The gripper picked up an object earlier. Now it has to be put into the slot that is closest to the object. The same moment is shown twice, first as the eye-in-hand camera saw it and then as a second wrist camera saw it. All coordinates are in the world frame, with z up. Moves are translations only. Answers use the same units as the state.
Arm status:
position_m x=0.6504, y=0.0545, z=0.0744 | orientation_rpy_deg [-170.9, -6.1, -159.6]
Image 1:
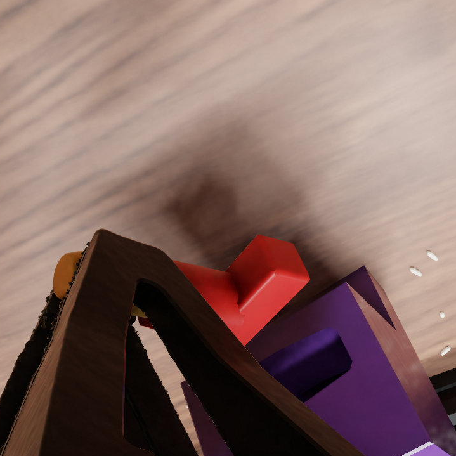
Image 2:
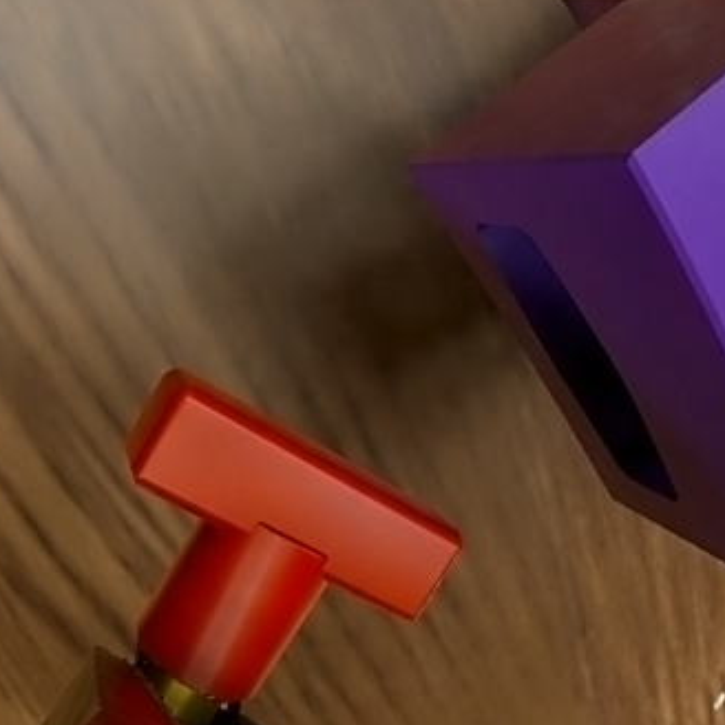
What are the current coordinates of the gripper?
x=0.6504, y=0.0545, z=0.0744
